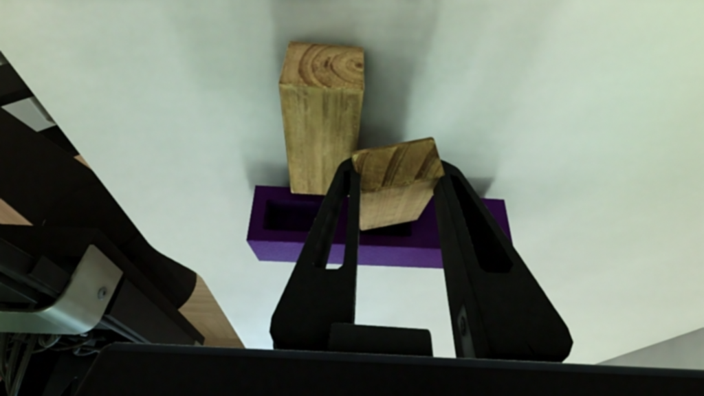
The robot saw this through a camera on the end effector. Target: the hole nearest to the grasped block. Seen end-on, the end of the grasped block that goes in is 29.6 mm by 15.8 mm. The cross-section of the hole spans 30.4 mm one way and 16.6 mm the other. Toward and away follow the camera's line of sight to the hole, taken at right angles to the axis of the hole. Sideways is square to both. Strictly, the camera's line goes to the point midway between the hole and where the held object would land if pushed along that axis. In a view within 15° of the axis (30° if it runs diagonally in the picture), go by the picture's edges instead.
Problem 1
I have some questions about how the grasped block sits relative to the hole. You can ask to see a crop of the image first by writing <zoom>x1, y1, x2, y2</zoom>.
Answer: <zoom>320, 100, 510, 290</zoom>
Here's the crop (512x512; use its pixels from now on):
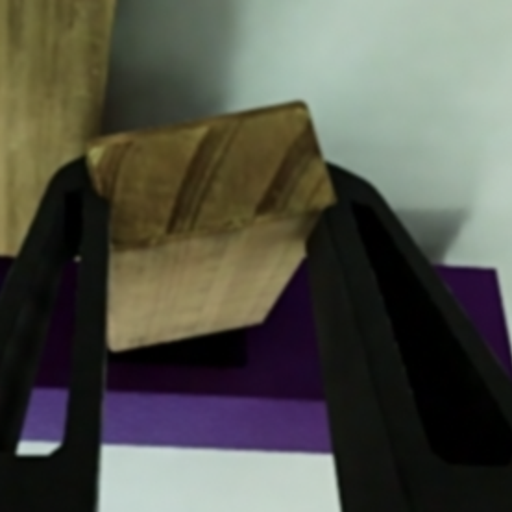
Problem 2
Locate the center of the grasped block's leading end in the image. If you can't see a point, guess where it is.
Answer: (177, 298)
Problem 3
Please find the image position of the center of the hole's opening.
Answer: (167, 323)
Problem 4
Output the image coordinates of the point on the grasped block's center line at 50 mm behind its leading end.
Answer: (203, 199)
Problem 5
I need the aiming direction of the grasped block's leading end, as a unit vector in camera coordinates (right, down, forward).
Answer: [0.02, 0.31, 0.95]
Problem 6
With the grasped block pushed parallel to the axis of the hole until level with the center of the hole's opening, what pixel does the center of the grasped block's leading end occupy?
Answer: (172, 309)
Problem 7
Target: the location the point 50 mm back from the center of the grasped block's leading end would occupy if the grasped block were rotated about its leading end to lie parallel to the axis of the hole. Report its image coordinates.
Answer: (238, 155)
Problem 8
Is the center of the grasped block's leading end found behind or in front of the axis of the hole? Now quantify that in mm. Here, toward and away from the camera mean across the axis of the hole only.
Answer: behind, 3.1 mm
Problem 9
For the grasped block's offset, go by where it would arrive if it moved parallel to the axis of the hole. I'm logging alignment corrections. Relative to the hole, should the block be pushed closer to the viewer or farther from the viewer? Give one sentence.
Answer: It should be pushed closer to the viewer.
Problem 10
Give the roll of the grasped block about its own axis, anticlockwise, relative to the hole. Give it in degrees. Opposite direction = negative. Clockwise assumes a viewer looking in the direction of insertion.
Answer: 12
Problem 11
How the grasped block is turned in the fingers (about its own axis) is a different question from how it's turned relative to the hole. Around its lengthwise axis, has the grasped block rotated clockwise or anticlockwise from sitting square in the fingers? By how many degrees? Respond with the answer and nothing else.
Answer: anticlockwise, 13 degrees
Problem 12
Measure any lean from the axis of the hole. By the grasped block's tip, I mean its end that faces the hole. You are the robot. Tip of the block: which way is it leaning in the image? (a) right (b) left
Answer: a
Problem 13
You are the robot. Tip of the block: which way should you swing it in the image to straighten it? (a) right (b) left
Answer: b
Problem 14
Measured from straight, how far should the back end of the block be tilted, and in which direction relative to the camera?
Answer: 10°, away from the camera
